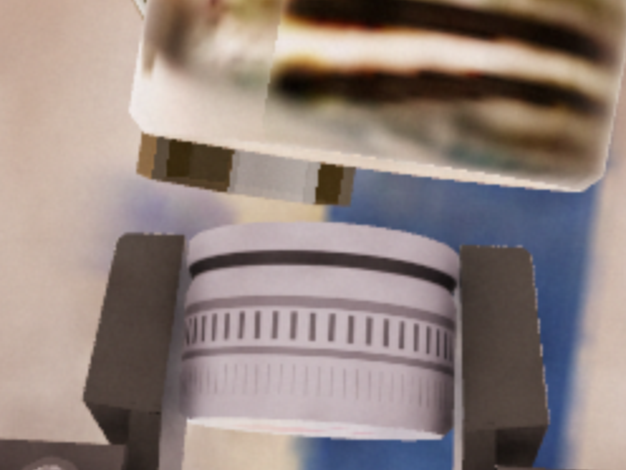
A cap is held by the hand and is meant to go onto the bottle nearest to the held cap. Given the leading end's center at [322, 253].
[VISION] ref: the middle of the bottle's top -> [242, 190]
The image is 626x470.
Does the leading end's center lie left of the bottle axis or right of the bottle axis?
Right

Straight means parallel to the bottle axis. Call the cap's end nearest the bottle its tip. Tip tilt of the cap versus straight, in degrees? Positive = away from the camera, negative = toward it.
+18°

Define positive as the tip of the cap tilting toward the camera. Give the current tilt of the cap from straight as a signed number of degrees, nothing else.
-18

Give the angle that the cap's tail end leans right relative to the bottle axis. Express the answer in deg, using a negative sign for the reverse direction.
5

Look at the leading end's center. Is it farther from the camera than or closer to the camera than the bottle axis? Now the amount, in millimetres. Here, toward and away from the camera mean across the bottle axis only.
Hard to tell from this view: probably between 4 mm closer and 14 mm farther. I'd look again from closer, or from another side.
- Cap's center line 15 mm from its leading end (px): [315, 395]
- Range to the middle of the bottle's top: 12.0 cm
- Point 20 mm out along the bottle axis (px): [213, 371]
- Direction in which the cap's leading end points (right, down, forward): [0.06, -0.95, 0.32]
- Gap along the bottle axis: 5 mm
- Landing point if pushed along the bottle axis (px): [330, 204]
